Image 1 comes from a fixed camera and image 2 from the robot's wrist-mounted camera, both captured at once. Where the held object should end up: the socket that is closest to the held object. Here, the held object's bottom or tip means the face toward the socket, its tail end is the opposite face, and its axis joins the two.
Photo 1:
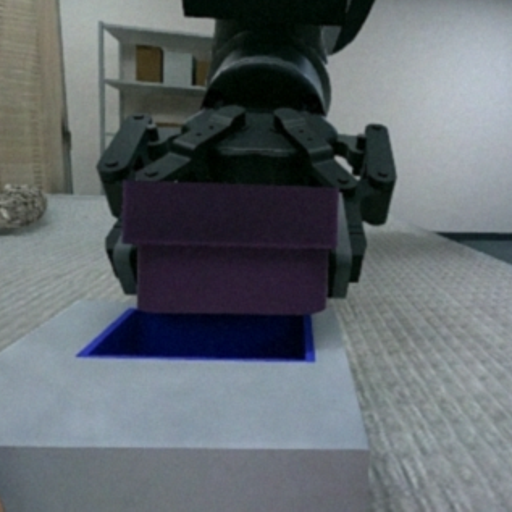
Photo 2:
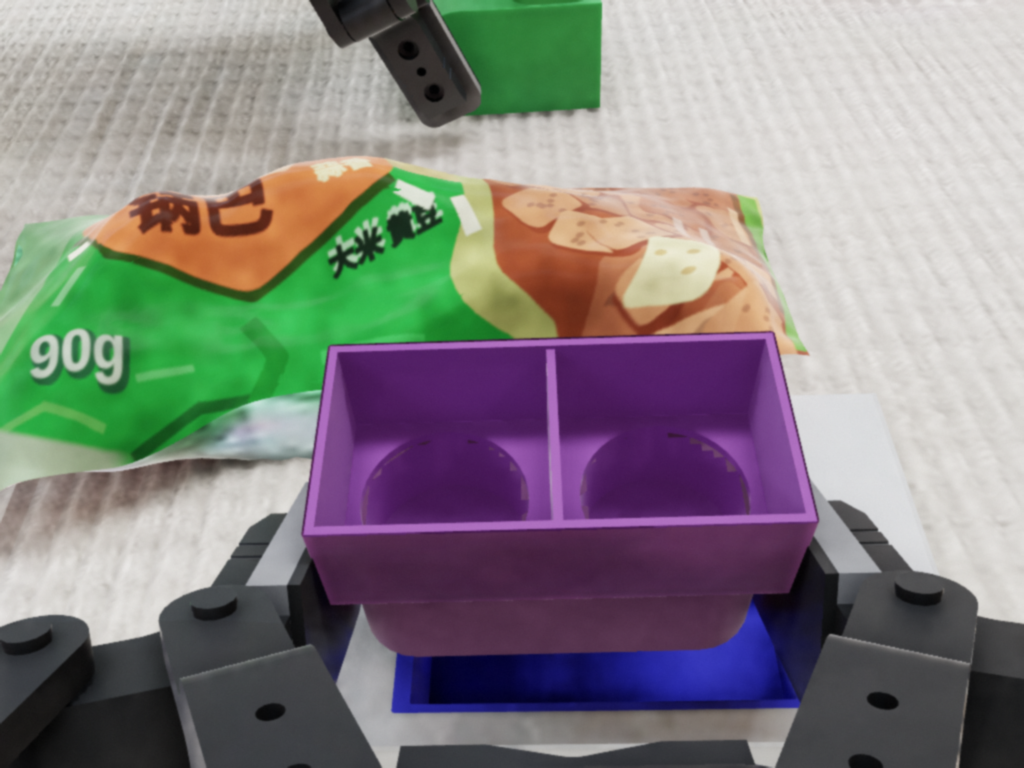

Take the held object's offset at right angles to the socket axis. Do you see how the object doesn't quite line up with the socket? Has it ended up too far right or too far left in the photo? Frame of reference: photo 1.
It's ended up too far right.

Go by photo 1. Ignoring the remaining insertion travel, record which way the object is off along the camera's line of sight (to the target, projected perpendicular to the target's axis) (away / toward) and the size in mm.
Toward, 2 mm

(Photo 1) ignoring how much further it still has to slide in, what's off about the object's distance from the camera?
it's too close

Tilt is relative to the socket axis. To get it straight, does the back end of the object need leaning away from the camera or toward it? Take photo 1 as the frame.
Toward the camera
